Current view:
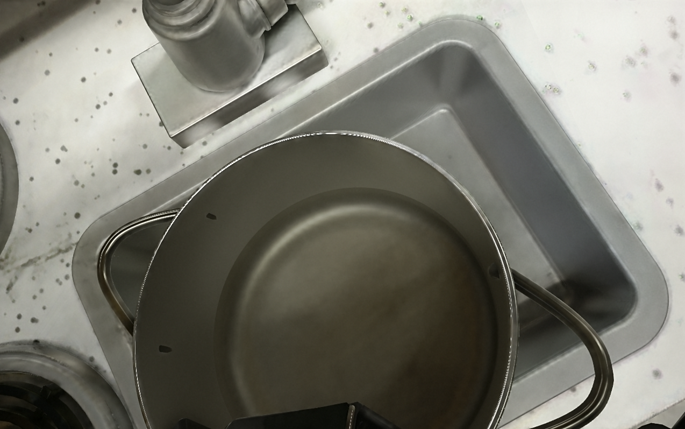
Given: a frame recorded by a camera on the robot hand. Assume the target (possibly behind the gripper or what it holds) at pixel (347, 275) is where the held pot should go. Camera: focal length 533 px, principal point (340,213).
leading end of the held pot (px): (355,330)
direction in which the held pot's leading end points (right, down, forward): [0.29, 0.28, 0.92]
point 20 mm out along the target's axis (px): (342,273)
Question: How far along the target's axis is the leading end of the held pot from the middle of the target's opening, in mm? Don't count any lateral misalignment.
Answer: Hard to tell when looking along the axis: probably 17 to 44 mm. A side view would settle it.
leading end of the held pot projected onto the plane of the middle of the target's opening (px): (362,327)
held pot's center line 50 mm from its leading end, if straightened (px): (340,339)
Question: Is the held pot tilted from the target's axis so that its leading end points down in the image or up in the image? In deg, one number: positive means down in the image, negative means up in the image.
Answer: 7
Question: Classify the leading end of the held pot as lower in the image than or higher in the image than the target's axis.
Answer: lower
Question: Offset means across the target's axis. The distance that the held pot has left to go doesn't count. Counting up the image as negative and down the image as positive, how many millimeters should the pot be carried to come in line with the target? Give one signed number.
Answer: -24.8 mm
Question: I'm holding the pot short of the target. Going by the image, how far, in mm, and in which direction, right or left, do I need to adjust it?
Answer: 7.1 mm, left
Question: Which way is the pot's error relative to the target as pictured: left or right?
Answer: Right
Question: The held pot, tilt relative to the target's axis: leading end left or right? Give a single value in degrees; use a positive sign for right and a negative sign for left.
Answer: 10
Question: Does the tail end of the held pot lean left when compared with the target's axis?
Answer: yes
